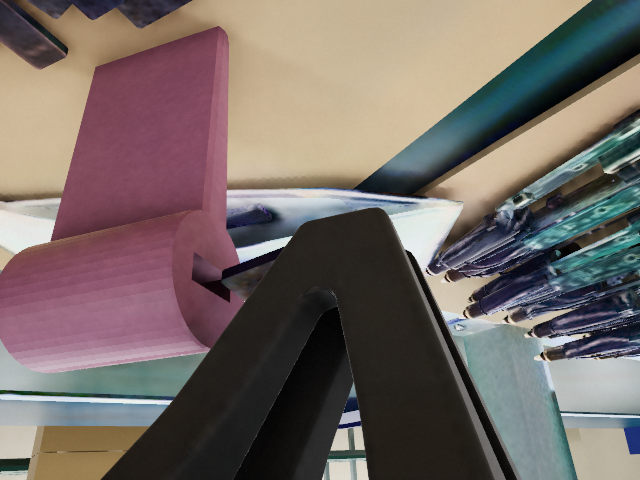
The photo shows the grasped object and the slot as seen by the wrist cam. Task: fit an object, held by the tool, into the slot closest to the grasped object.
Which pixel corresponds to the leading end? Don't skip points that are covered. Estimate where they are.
(237, 290)
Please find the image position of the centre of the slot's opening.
(212, 278)
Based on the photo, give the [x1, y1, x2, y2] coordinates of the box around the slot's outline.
[191, 251, 230, 303]
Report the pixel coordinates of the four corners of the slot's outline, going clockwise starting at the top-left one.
(193, 251), (230, 277), (230, 303), (191, 279)
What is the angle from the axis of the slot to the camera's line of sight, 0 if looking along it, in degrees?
61
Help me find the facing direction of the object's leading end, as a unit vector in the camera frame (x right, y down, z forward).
[-0.88, 0.33, 0.34]
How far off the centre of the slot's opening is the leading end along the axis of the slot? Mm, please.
3.1 mm
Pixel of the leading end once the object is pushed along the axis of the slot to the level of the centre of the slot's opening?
(221, 292)
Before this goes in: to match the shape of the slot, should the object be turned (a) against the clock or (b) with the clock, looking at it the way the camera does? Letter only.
a
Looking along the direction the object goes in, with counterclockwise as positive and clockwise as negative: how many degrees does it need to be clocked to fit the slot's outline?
13°
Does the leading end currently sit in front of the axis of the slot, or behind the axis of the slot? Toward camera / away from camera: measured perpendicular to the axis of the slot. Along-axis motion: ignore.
Behind
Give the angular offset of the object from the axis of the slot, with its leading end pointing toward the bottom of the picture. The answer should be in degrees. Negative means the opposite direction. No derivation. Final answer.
+9
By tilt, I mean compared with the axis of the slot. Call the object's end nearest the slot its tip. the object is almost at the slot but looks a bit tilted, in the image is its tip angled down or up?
its tip is angled down.
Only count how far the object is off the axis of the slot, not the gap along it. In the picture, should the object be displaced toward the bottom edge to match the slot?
No
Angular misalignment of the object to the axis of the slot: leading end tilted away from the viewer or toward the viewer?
Away
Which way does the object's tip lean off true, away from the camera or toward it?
Away
